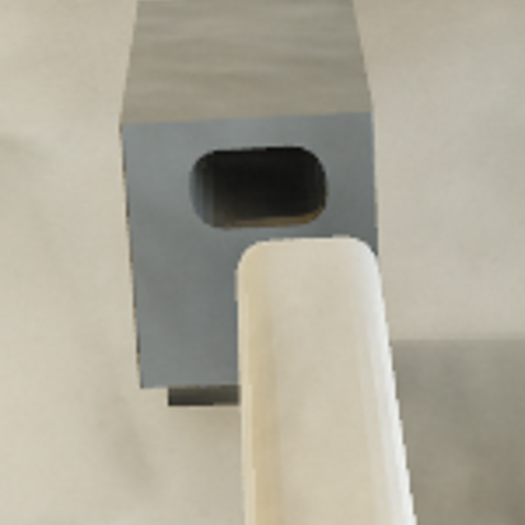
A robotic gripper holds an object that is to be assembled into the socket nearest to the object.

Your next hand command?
Swing the object's back end 9° nearer to the camera, pivoting on its leading end. Shift the object 5 mm to the left. Then slide it straight in.
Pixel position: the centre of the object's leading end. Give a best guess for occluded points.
(305,260)
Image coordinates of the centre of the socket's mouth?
(258,188)
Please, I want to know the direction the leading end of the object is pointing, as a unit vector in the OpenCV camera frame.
[-0.01, -0.50, 0.86]
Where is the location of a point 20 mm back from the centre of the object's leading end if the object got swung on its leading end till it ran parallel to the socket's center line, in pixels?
(311,334)
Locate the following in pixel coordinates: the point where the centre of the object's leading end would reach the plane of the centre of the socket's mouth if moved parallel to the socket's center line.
(299,185)
